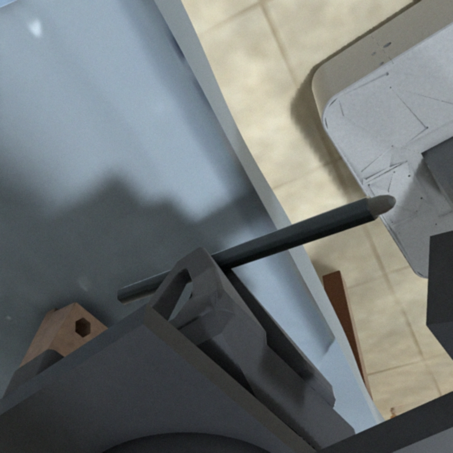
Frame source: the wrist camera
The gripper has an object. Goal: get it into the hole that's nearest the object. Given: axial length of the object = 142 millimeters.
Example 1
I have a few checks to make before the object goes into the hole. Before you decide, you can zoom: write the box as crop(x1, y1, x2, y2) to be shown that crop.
crop(40, 230, 190, 380)
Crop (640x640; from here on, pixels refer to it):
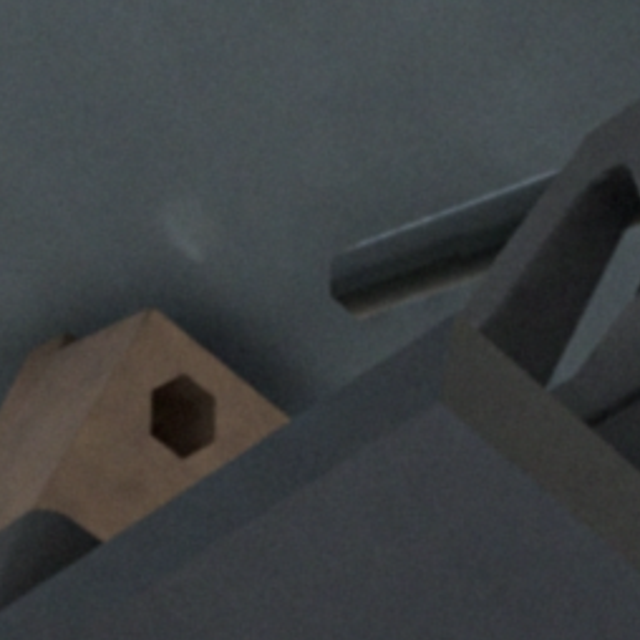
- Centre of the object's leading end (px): [355, 282]
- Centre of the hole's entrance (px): [183, 416]
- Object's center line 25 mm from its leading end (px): [493, 233]
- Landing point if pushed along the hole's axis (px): [143, 375]

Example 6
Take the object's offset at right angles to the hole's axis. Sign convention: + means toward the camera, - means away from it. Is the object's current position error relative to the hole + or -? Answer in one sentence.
The error is +.

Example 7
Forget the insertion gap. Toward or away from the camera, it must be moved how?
Away from the camera

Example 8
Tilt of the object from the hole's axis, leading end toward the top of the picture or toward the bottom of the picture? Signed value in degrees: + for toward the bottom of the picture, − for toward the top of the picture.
-3

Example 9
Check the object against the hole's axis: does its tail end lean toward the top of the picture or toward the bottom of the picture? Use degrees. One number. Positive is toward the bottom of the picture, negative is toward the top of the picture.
+3

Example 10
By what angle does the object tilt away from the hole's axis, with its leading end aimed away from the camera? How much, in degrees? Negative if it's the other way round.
+4

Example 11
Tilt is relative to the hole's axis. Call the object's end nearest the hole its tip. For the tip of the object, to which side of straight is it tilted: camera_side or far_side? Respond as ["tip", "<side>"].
["tip", "far_side"]
